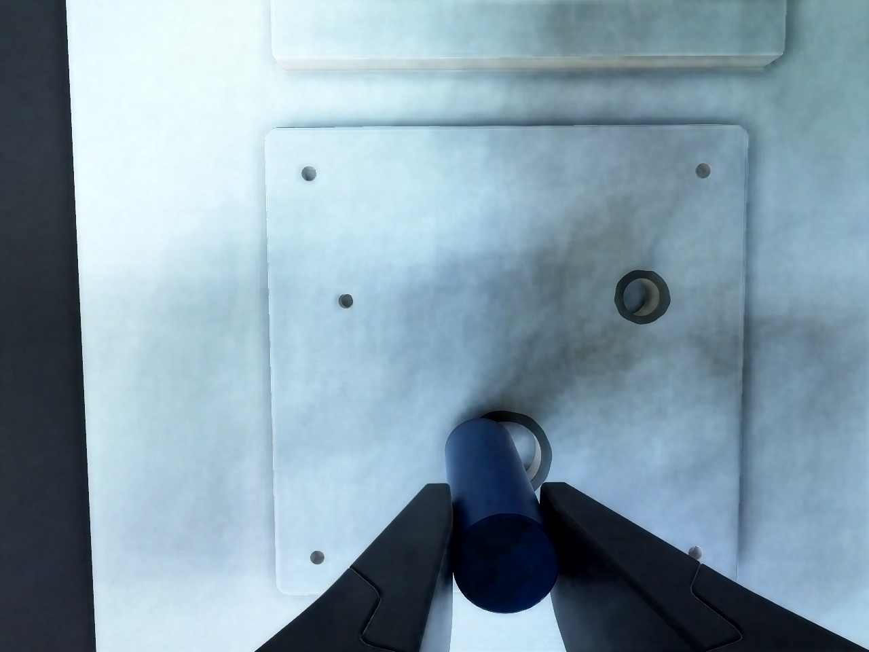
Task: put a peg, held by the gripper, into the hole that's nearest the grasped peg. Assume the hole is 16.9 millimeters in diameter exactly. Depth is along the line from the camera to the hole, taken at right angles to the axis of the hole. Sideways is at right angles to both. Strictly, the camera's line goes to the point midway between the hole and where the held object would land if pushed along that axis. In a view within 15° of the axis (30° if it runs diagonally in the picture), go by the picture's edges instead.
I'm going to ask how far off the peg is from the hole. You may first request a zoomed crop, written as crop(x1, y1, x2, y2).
crop(330, 340, 610, 620)
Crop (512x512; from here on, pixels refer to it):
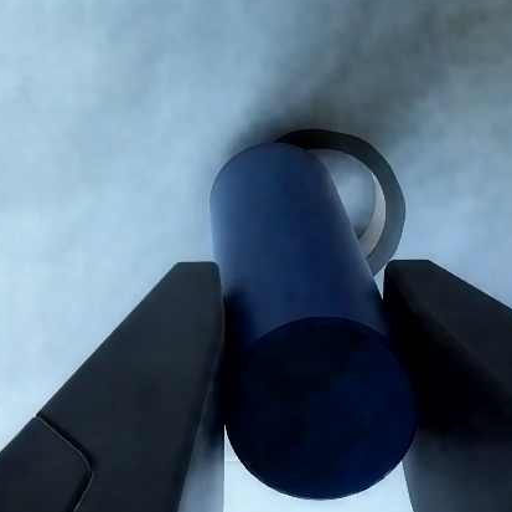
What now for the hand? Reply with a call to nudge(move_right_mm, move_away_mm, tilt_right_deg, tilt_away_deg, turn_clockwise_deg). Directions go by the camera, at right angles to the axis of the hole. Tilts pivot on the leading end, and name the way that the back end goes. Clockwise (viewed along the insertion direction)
nudge(5.2, 4.7, 2, -4, 0)
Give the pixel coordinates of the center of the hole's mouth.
[320, 214]
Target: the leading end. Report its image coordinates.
[273, 203]
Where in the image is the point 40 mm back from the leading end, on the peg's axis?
[309, 358]
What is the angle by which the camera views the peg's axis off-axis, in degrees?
20 degrees
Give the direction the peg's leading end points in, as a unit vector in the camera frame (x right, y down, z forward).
[-0.01, -0.14, 0.99]
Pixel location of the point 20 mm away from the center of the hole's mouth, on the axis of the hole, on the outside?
[343, 265]
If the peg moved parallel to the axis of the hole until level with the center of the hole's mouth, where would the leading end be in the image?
[270, 194]
